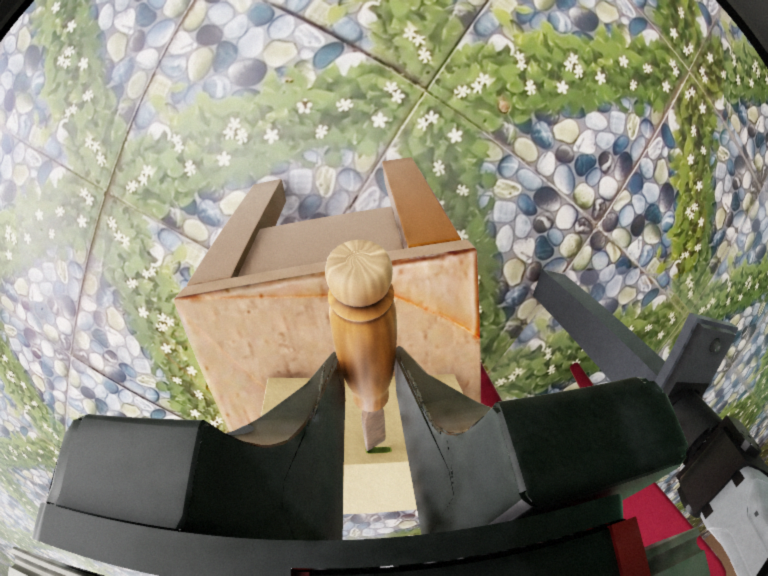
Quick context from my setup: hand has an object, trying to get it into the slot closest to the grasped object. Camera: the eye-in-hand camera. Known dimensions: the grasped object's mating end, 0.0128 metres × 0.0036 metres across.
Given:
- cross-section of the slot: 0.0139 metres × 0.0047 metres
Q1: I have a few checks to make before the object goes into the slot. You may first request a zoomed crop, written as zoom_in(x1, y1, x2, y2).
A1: zoom_in(330, 380, 430, 480)
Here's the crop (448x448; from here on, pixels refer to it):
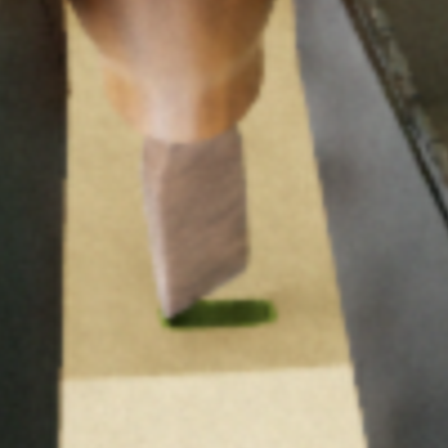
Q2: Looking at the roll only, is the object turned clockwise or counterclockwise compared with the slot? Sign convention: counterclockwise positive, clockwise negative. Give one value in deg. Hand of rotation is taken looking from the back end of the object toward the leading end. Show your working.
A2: Across its leading end, its midline runs from (165, 318) to (246, 269)
Matched to the slot, that would run from (158, 298) to (254, 288)
So it's rolled about 27° counterclockwise
=> +27
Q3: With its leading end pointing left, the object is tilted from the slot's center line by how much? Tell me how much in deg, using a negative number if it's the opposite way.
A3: -3
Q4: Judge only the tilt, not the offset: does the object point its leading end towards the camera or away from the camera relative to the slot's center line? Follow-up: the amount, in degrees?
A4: 26° away
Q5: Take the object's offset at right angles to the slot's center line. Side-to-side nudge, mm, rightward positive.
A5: 1.8 mm
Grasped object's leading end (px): (206, 293)
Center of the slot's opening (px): (217, 314)
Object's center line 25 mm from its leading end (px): (200, 231)
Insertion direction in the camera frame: [-0.06, 0.92, 0.40]
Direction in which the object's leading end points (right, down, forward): [0.01, 0.65, 0.76]
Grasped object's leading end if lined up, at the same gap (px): (219, 291)
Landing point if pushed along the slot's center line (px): (204, 315)
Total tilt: 26°
